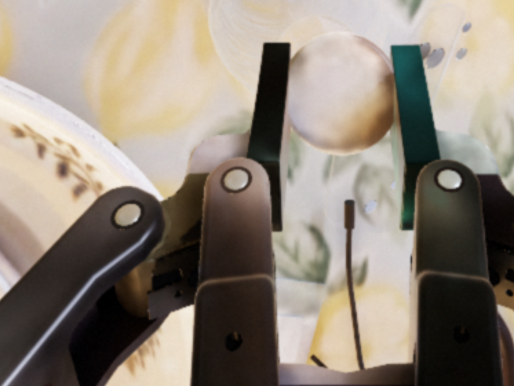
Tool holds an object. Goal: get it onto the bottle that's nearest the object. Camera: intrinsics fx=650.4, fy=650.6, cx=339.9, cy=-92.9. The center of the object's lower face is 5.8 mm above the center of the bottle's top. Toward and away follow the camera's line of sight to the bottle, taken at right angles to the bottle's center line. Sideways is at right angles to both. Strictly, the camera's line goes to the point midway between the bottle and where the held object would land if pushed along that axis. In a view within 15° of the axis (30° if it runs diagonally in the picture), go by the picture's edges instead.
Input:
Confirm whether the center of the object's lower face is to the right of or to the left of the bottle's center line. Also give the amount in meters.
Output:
Right, 0.0020 m
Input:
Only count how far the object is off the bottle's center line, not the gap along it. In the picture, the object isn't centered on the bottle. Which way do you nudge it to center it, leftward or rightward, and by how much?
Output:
Leftward, 2.0 mm
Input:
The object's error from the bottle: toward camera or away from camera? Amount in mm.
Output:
Away from camera, 4.2 mm.
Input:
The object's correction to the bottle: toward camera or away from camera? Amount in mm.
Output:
Toward camera, 4.2 mm.
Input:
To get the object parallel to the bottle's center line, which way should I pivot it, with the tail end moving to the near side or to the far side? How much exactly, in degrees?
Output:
Far side, 16°
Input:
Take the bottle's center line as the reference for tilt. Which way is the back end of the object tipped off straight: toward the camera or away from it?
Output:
The back end is tipped toward the camera.
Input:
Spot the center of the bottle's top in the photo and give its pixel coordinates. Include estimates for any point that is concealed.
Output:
(323, 69)
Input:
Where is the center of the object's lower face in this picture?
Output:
(340, 87)
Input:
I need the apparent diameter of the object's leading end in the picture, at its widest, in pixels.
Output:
113 px
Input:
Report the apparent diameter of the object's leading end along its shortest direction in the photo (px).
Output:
109 px
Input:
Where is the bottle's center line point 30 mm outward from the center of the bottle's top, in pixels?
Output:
(343, 114)
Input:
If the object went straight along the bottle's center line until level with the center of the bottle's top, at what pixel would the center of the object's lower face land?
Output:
(336, 79)
